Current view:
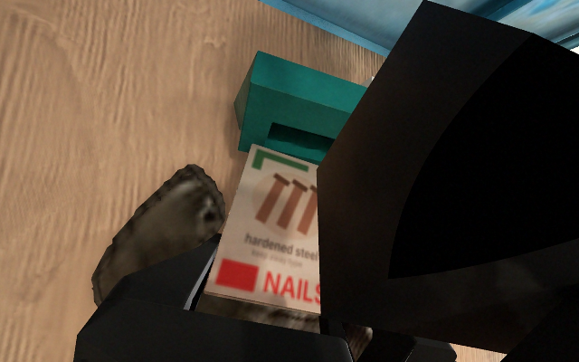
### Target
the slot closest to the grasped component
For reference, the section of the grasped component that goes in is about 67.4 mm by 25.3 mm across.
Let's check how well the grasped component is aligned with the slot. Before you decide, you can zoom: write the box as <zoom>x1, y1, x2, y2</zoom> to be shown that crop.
<zoom>90, 32, 420, 362</zoom>
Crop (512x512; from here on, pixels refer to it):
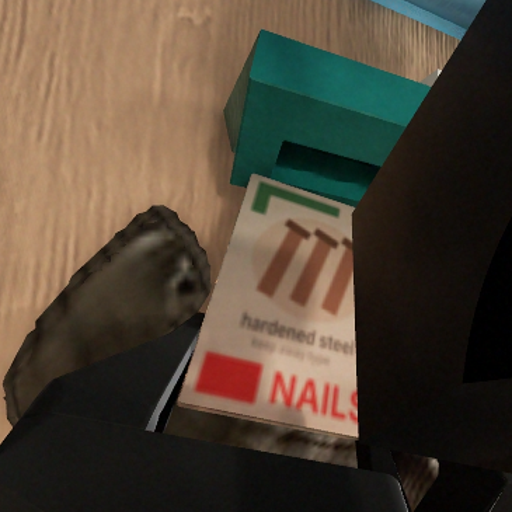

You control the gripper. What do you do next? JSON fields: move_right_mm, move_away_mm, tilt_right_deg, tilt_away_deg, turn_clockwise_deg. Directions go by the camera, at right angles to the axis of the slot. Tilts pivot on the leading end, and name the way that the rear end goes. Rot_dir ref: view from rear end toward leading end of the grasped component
{"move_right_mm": 15.6, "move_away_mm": -14.6, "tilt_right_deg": 5, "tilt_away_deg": 0, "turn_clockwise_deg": -1}

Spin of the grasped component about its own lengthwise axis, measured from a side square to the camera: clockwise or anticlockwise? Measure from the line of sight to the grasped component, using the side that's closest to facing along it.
clockwise

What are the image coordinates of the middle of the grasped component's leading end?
[314, 209]

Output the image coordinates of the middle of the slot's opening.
[348, 179]

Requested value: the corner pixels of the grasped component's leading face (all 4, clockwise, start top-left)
[251, 171], [389, 218], [365, 241], [242, 201]

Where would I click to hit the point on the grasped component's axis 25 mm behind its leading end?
[306, 255]

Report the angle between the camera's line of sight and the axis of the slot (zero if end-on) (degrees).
49.6

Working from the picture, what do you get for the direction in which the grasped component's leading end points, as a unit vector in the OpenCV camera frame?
[0.15, -0.84, 0.52]

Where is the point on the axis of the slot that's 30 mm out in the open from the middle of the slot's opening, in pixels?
[348, 236]

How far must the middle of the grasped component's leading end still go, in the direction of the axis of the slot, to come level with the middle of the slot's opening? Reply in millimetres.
6.9 mm

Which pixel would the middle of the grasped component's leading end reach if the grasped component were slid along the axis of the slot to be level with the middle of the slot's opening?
[315, 198]

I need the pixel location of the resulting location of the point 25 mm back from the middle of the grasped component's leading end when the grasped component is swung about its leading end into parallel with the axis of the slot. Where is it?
[311, 255]
